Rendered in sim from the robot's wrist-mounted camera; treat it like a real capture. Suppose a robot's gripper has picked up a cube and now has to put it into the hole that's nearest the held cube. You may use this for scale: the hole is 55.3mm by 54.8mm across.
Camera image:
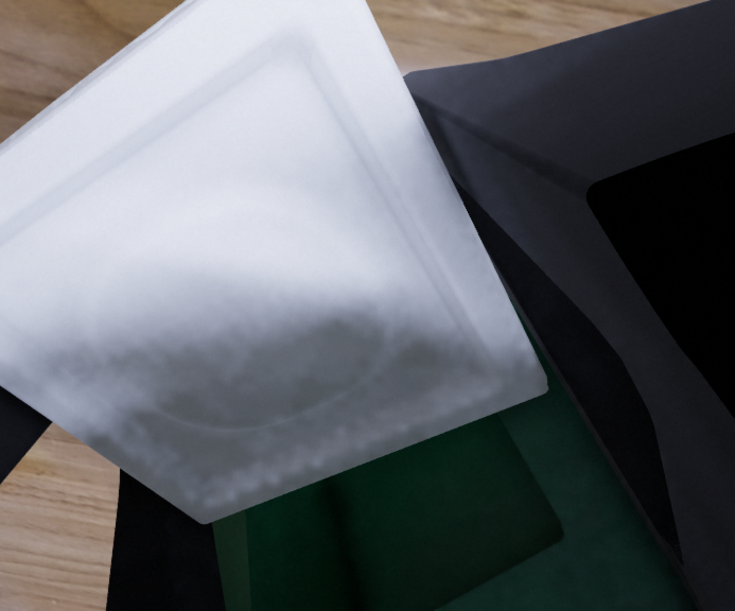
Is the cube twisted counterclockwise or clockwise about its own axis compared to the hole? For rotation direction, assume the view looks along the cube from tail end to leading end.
clockwise
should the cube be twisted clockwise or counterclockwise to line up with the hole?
counterclockwise
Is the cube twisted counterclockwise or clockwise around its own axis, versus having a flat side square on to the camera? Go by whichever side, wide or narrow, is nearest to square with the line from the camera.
clockwise
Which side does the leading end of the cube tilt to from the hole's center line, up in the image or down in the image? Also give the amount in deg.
11 deg down
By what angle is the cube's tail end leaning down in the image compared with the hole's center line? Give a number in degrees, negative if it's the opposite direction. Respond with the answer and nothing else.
-11
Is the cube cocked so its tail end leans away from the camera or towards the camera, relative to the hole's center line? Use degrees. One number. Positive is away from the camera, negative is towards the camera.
-2
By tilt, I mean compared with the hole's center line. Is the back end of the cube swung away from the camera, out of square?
No
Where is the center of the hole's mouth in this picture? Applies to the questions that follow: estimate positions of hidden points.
(352, 465)
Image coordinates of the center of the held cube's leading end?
(346, 337)
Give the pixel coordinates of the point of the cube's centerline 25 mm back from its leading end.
(262, 229)
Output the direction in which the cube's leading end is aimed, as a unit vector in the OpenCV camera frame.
[0.51, 0.67, 0.54]
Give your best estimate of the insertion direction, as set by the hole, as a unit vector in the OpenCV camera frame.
[0.65, 0.53, 0.54]
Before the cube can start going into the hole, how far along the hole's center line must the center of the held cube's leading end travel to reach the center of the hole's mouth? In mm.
15.1 mm
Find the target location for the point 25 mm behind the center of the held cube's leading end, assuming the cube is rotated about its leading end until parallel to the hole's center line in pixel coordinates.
(239, 253)
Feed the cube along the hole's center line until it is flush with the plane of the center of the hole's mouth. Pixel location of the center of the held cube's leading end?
(396, 377)
